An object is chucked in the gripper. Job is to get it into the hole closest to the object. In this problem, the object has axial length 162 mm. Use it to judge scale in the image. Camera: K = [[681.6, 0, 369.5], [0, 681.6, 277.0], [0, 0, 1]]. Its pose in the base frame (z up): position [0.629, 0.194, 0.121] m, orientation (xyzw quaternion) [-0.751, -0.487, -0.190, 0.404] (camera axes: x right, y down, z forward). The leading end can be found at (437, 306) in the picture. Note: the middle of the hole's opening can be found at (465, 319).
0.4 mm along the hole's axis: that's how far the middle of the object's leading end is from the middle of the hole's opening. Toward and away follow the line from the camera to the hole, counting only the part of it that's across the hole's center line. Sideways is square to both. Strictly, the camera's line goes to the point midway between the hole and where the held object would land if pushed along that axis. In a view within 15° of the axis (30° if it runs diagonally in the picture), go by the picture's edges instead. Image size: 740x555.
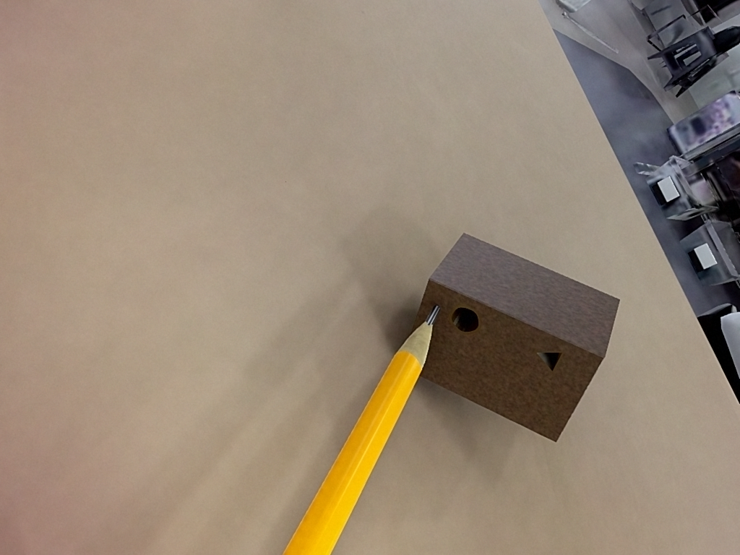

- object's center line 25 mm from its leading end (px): (408, 362)
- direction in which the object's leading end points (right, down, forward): [0.36, -0.49, 0.80]
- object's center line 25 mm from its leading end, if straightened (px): (401, 358)
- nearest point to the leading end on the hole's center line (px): (464, 320)
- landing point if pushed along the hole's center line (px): (438, 305)

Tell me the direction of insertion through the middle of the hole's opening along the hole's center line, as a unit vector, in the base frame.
[-0.30, 0.95, 0.00]

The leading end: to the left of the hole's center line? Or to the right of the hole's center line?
left

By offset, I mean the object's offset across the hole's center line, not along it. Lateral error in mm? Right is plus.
-7.8 mm

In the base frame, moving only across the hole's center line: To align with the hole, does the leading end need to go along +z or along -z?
+z

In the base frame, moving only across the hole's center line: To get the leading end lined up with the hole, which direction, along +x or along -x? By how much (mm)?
6.5 mm +x

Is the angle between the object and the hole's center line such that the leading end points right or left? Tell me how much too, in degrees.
4 degrees left

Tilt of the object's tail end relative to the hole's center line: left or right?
right

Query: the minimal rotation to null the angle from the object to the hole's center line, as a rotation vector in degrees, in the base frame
[2, 1, -4]
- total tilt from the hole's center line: 4 degrees
